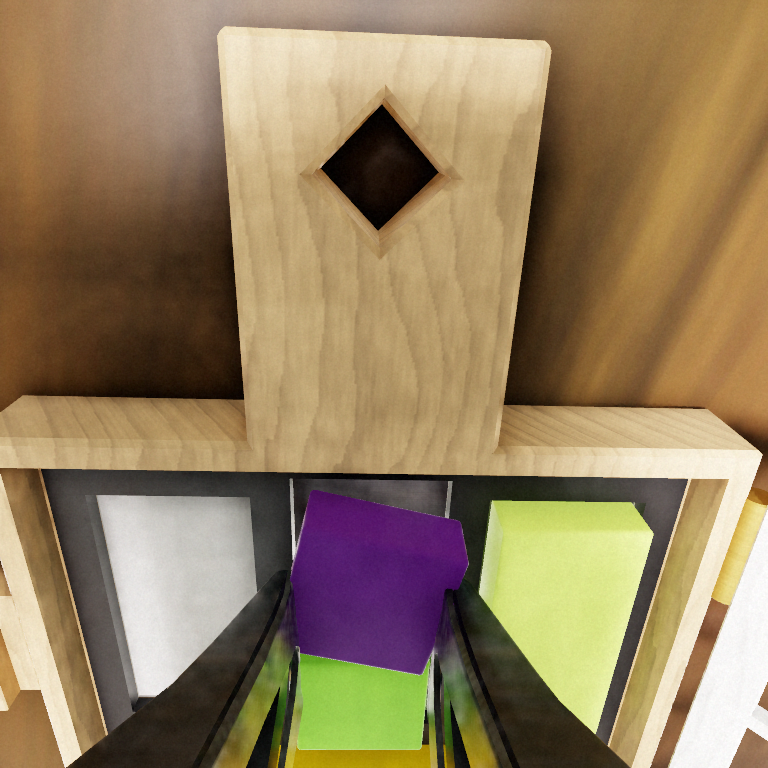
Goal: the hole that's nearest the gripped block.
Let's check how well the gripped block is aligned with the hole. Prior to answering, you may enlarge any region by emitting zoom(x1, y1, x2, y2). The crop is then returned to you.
zoom(170, 440, 490, 760)
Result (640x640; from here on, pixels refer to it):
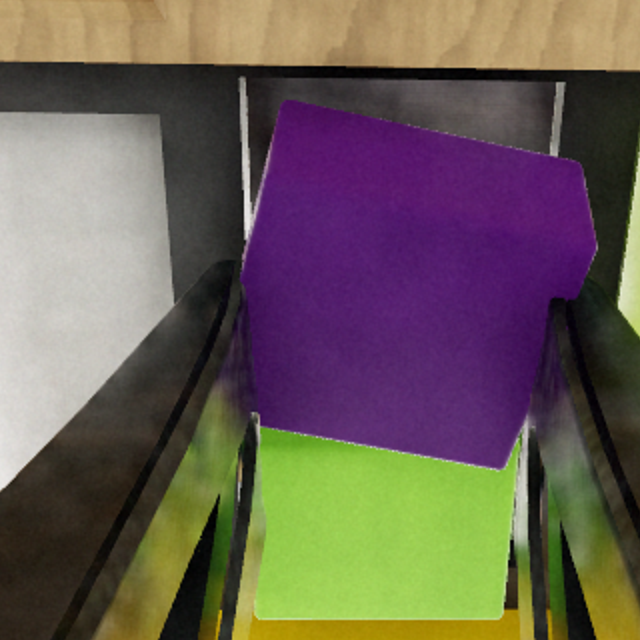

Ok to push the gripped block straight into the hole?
No. Twist the gripped block 13° counterclockwise, as seen from its tail end. Then guide it straight in.

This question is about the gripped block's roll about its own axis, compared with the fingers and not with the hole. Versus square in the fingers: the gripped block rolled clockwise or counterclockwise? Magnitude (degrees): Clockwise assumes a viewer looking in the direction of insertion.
clockwise, 12°
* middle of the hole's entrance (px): (399, 209)
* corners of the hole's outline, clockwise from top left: (237, 76), (566, 80), (541, 326), (247, 325)
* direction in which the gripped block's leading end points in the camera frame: [0.00, -0.42, 0.91]
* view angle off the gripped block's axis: 42°
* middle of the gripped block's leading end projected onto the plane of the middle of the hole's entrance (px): (397, 208)
